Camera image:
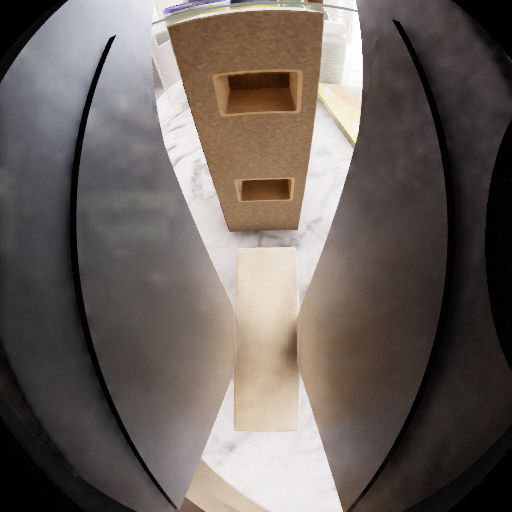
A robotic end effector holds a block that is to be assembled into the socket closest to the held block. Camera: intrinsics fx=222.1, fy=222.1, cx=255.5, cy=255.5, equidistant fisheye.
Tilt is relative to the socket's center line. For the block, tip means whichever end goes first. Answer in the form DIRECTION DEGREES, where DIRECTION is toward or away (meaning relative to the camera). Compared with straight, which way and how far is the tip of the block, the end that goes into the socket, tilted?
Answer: toward 3
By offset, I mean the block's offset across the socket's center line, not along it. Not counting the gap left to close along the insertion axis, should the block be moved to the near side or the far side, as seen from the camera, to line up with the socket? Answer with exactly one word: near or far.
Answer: near
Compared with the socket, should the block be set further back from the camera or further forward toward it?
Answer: Further forward
